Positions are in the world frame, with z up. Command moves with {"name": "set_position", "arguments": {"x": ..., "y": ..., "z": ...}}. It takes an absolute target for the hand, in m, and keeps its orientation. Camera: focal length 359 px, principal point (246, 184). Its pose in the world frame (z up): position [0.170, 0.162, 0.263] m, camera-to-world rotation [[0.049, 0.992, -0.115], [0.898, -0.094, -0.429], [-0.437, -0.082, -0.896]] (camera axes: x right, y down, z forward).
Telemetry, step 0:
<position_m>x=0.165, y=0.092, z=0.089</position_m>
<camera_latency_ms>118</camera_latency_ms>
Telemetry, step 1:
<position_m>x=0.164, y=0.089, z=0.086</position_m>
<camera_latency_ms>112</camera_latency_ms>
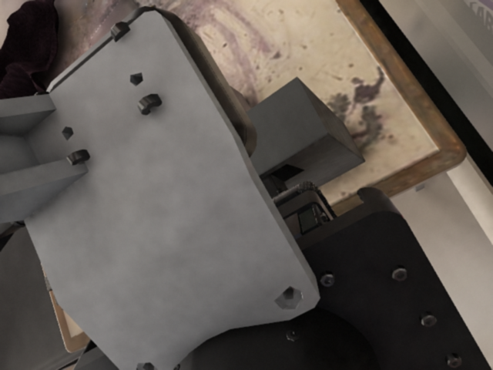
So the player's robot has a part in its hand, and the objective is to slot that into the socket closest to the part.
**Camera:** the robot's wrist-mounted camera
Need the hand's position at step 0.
x=0.165, y=0.092, z=0.089

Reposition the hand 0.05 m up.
{"name": "set_position", "arguments": {"x": 0.164, "y": 0.089, "z": 0.136}}
